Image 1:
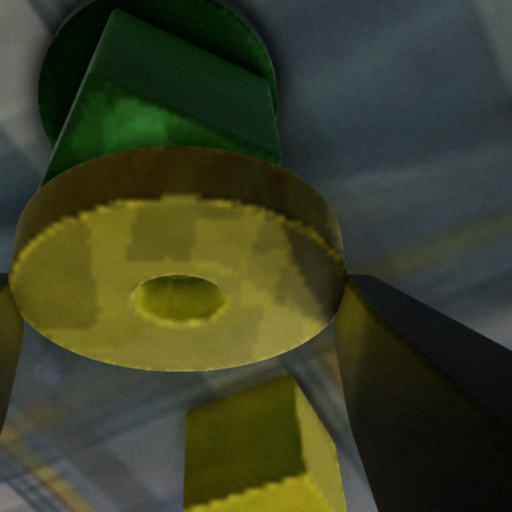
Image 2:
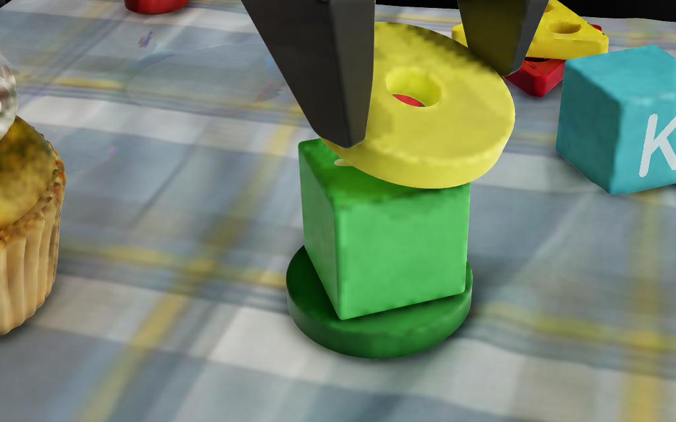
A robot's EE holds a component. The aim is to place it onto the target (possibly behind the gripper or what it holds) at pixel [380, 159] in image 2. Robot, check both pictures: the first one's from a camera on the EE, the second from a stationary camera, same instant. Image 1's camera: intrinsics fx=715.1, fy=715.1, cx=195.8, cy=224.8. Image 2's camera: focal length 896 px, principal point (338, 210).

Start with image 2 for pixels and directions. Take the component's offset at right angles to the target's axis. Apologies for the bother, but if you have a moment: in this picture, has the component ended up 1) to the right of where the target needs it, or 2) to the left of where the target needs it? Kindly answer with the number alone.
1

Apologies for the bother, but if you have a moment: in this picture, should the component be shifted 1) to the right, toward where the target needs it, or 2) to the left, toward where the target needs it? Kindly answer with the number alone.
2

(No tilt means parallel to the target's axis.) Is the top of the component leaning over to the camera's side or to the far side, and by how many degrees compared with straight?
To the camera's side, 14 degrees.

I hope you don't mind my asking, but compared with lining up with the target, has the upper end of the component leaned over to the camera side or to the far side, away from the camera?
Camera side

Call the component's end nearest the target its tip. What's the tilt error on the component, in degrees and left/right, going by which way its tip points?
15° left

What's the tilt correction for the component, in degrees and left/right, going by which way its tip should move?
15° right

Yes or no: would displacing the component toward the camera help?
Yes
